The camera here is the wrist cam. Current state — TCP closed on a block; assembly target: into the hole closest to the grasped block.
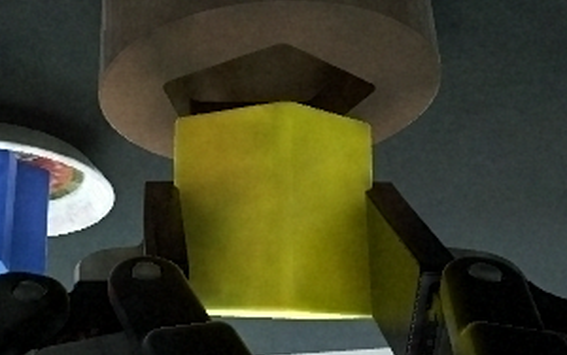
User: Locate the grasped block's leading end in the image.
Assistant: (267, 128)
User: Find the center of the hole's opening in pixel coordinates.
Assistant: (263, 102)
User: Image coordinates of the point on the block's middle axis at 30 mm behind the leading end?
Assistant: (268, 268)
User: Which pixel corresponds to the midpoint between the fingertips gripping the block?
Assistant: (263, 219)
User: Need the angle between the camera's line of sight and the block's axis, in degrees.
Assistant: 75°
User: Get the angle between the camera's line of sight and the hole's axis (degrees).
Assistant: 61°
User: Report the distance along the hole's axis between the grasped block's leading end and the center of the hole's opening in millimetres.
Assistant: 7.8 mm
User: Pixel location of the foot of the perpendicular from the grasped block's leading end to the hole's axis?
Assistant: (265, 133)
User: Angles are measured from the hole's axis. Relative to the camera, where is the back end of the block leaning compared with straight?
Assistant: Away from the camera
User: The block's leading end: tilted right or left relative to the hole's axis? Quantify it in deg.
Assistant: Right, 3°
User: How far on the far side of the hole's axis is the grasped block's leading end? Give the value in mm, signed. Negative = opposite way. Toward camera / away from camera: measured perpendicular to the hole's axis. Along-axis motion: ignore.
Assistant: -2.4
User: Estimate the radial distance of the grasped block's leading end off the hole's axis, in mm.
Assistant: 2.4 mm
